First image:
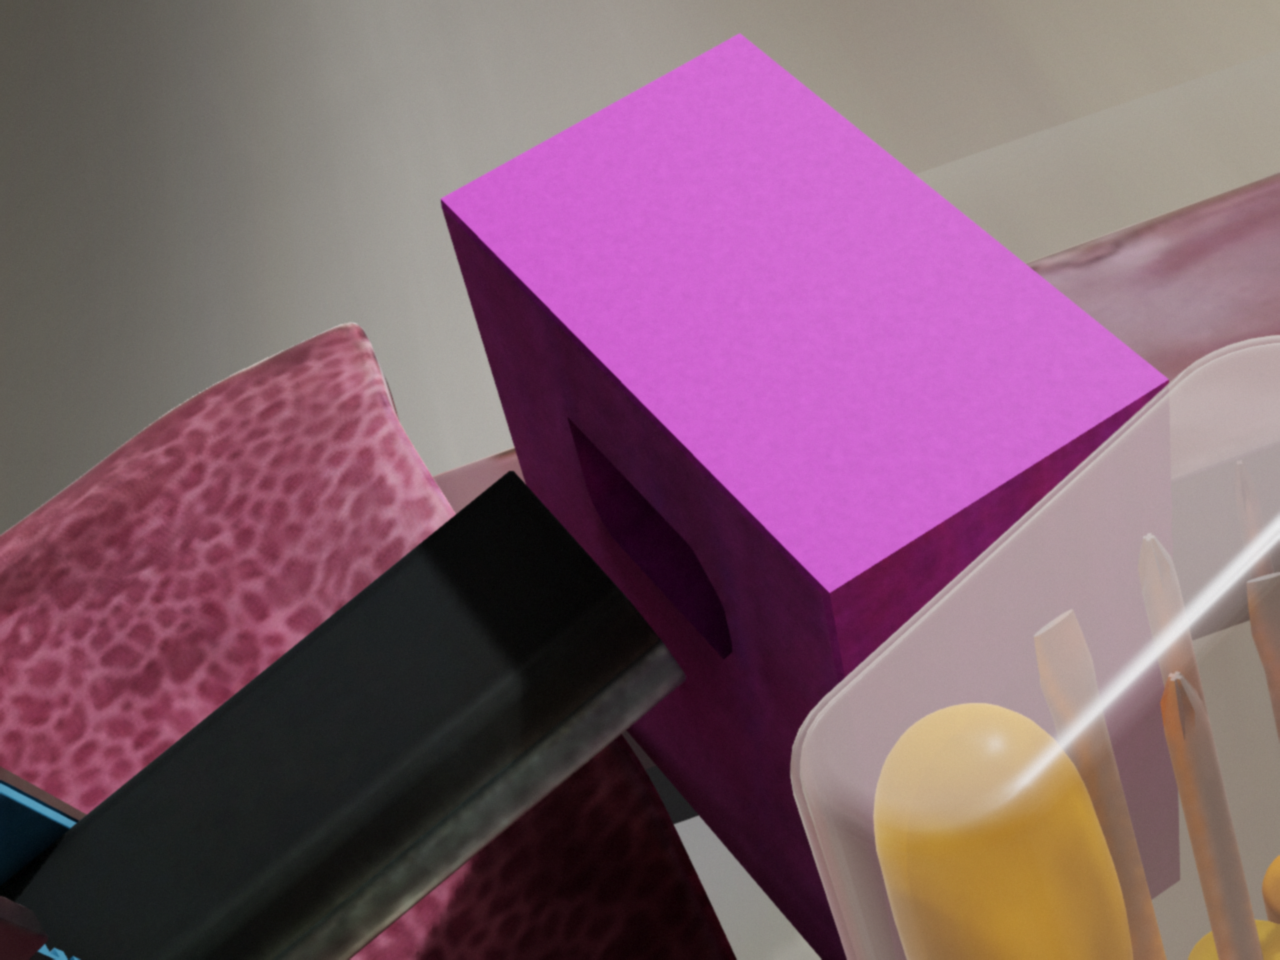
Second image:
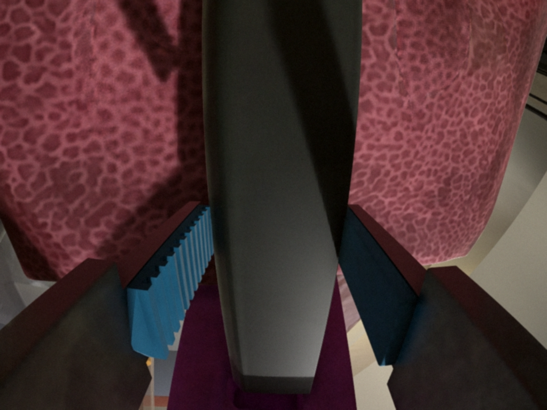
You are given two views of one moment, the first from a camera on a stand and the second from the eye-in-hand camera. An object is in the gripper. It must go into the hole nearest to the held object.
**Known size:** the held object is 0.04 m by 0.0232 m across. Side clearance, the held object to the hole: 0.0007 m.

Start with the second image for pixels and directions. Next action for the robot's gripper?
Swing the object's rear end 13° closer to the camera, pivoting on its leading end. Move the object 3.7 mm left and 5.8 mm closer to the camera. Then push it straight in.
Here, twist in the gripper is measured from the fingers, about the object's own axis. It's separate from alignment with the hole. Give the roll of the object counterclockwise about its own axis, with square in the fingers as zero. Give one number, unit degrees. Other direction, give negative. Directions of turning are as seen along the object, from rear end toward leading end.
0
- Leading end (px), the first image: x=605, y=580
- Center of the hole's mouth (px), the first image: x=652, y=544
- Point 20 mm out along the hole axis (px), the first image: x=542, y=611
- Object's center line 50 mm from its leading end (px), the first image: x=352, y=788
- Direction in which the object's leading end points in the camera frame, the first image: [0.77, -0.63, 0.09]
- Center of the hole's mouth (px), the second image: x=264, y=389
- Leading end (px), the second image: x=271, y=375
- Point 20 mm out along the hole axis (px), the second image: x=264, y=379
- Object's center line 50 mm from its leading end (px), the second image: x=272, y=316
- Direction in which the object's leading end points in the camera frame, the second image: [-0.02, 0.90, 0.43]
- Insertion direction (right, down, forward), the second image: [-0.01, 0.79, 0.62]
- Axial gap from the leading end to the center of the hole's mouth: 7.7 mm
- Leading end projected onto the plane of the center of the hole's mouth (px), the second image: x=271, y=379
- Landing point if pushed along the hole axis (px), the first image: x=646, y=555
